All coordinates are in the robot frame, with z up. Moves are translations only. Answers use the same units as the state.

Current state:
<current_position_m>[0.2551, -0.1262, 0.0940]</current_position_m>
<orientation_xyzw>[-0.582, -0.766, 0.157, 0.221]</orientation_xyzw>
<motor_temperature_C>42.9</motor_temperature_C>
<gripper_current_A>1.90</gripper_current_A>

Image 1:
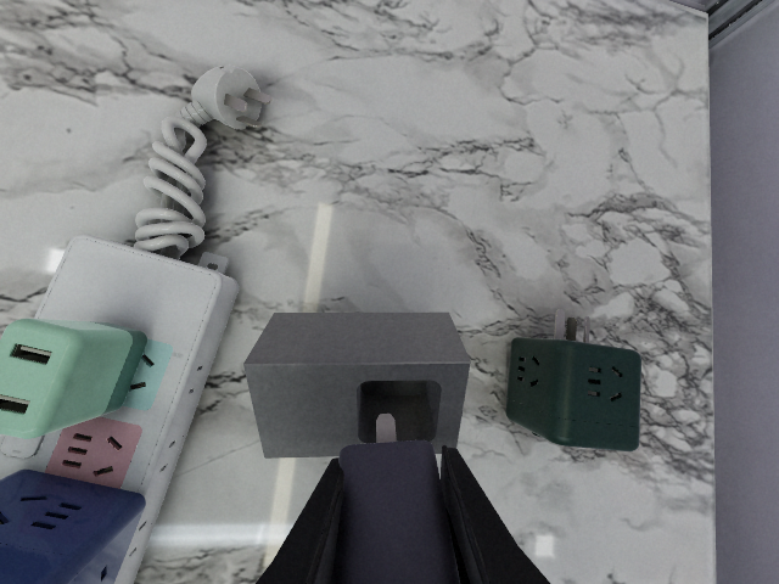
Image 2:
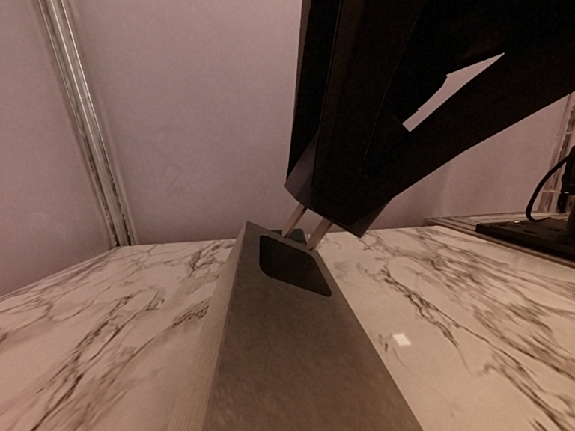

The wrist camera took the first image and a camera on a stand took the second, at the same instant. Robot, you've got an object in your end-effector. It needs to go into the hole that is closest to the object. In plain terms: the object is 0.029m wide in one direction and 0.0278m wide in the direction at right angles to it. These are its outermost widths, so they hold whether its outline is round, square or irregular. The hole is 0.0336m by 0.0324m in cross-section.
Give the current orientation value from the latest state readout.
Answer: [-0.582, -0.766, 0.157, 0.221]
